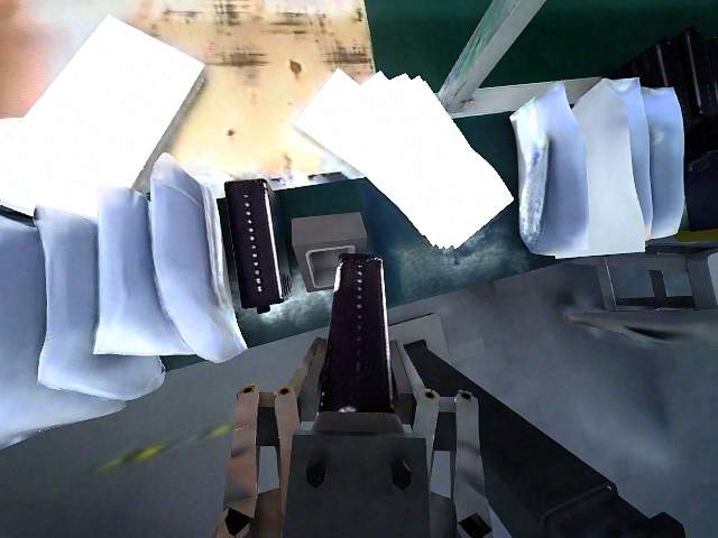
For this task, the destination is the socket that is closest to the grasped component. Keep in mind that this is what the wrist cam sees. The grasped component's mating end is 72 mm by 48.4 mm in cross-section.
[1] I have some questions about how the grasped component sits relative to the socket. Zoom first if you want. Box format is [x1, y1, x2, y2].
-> [240, 140, 480, 380]
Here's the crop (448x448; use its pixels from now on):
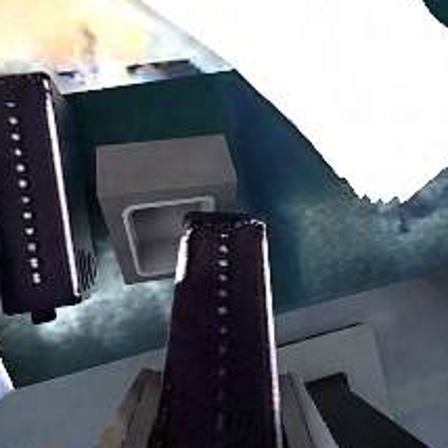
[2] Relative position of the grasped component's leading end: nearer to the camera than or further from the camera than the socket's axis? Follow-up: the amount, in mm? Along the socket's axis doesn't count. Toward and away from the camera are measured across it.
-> Can't tell exactly from this view: somewhere between 3.0 mm nearer and 7.0 mm further. I'd look again from closer, or from another side.
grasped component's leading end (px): (222,251)
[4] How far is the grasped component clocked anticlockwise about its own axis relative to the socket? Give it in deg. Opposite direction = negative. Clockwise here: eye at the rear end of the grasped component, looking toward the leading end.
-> 0
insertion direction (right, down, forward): [-0.20, -0.81, 0.55]
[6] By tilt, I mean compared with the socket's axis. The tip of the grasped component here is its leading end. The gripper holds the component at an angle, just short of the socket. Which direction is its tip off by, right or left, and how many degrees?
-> Right, 12 degrees
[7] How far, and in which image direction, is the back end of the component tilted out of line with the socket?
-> 12° to the left
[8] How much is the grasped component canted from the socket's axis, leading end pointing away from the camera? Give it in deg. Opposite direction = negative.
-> +11
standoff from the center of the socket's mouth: 12.9 mm
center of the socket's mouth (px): (172,241)
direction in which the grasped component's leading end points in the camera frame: [0.02, -0.71, 0.71]
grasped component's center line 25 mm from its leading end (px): (221,281)
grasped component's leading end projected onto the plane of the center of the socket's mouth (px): (218,236)
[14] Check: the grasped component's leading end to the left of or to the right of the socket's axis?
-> right
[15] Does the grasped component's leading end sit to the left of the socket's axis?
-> no
